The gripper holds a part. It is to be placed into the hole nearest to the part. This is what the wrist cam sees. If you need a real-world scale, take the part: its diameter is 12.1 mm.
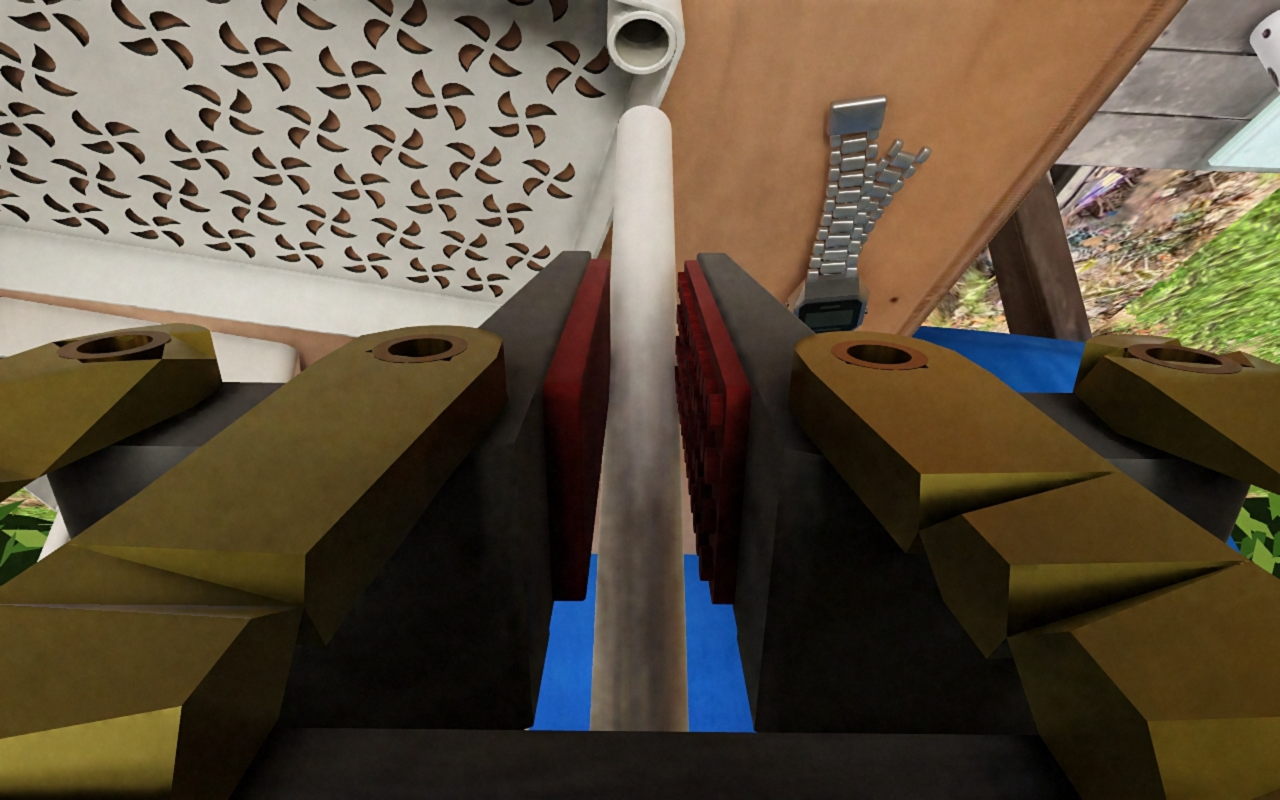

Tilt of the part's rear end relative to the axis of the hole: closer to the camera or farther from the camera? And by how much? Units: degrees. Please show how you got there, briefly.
If it were straight, the part would be seen about 43° from end-on
It's seen about 34° from end-on
Its rear end leans 43 - 34 = 9° closer to the camera, so its leading end points farther from the camera
Final answer: closer, 9°
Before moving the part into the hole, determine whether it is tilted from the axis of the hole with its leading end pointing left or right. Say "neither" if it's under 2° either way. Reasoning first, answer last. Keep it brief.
Leading end at (644, 129)
50 mm back along its center line: (642, 293)
If it were straight, that would be at (647, 318)
The difference has a component of 4.4 px left
At about 5.31 px/mm, that's 4.4 / 5.31 = 0.8 mm
Its rear end leans asin(0.8 / 50) = 1° that way, so its leading end points right
Final answer: neither
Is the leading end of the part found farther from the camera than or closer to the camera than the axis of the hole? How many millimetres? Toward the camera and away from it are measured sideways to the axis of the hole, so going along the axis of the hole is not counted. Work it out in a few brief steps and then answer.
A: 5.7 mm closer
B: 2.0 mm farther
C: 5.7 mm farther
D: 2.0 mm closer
Leading end at (644, 129), hole at (642, 45)
Gap along the axis ≈ 20.4 mm
Pushed straight in, it lands at (643, 67)
Its miss has a component of 21.9 px farther from the camera
Scale that way ≈ 3.81 px/mm
Offset = 21.9 / 3.81 = 5.7 mm
Final answer: C
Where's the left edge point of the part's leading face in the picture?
(617, 129)
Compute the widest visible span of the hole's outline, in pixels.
54 px
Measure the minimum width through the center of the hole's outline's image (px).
48 px
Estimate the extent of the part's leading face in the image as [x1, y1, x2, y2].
[617, 104, 671, 152]
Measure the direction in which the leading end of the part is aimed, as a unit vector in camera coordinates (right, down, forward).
[0.01, -0.83, 0.56]
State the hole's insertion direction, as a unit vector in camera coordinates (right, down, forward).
[-0.01, -0.90, 0.43]
